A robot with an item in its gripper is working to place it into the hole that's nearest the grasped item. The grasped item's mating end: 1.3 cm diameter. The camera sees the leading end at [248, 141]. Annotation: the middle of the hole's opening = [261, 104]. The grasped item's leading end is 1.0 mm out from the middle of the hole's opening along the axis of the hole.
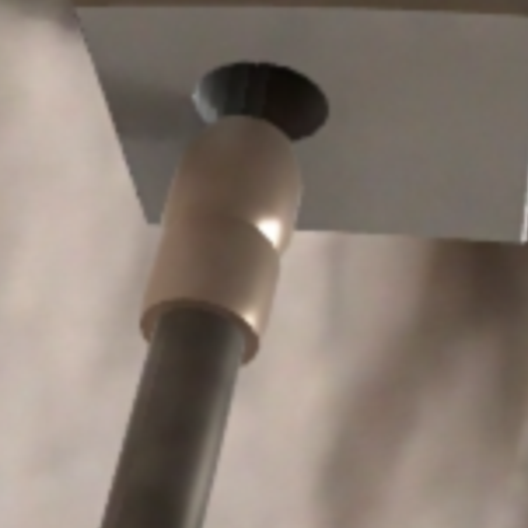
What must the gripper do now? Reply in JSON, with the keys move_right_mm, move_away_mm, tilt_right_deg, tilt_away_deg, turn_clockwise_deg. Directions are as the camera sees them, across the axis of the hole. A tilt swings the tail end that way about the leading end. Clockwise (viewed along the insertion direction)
{"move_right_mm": 0.7, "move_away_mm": -5.5, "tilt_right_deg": 4, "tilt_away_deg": 7, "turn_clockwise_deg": 0}
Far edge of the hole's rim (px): [255, 143]
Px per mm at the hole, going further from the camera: 5.8
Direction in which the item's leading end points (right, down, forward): [0.19, -0.87, 0.46]
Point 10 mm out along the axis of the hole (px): [249, 183]
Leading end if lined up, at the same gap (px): [260, 112]
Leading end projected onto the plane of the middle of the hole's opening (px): [249, 134]
